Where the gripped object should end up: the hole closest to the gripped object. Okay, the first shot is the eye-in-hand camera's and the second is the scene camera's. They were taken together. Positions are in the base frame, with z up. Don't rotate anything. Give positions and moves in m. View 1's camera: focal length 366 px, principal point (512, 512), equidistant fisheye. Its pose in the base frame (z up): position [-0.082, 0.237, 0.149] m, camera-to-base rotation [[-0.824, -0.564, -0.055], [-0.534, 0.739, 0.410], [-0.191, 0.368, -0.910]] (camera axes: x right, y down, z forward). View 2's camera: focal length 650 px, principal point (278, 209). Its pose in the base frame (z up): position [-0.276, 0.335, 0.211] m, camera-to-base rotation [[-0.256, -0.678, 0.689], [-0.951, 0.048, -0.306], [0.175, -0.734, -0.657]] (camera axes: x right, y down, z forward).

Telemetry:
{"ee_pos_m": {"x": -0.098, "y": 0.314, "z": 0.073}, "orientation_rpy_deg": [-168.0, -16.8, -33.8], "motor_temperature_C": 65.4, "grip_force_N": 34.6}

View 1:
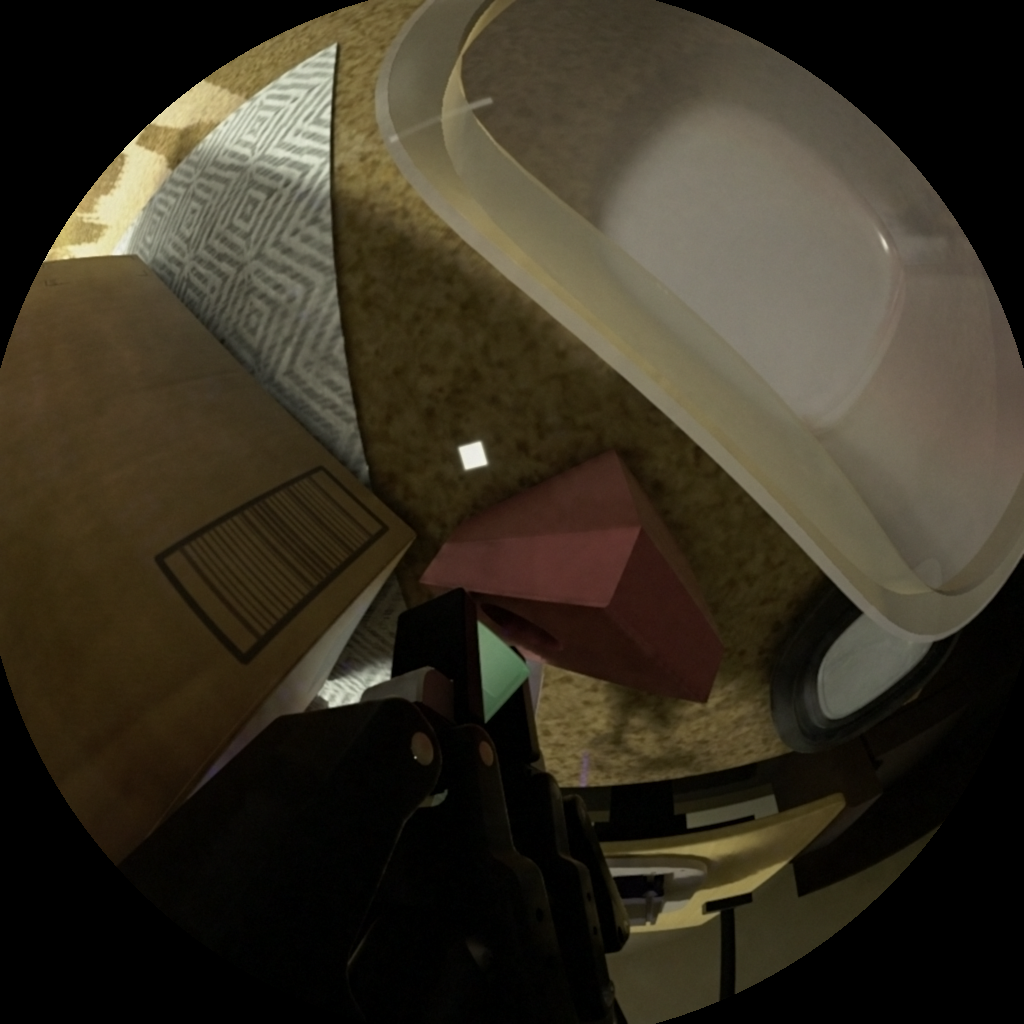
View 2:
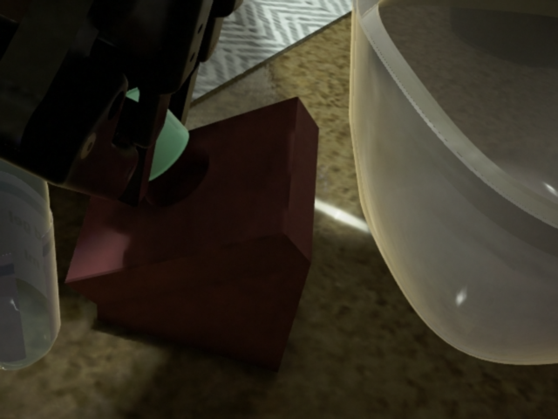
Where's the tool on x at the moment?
-0.098
